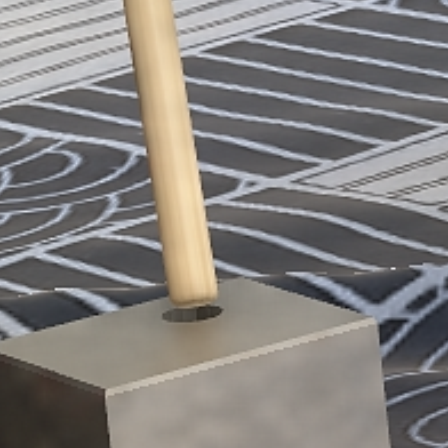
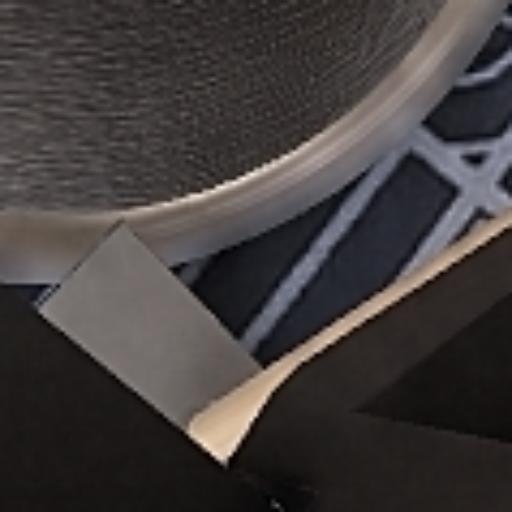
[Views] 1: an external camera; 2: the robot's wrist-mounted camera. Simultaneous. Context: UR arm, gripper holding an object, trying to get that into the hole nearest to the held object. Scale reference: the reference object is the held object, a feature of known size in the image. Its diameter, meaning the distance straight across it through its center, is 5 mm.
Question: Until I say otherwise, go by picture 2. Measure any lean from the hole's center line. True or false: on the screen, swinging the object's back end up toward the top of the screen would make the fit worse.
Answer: True
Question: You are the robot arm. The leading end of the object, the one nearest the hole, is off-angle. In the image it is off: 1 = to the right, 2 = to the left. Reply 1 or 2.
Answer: 2
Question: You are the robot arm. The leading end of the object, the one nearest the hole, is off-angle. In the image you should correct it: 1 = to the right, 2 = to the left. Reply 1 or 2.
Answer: 1
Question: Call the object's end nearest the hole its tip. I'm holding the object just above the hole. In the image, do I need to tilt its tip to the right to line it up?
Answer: Yes
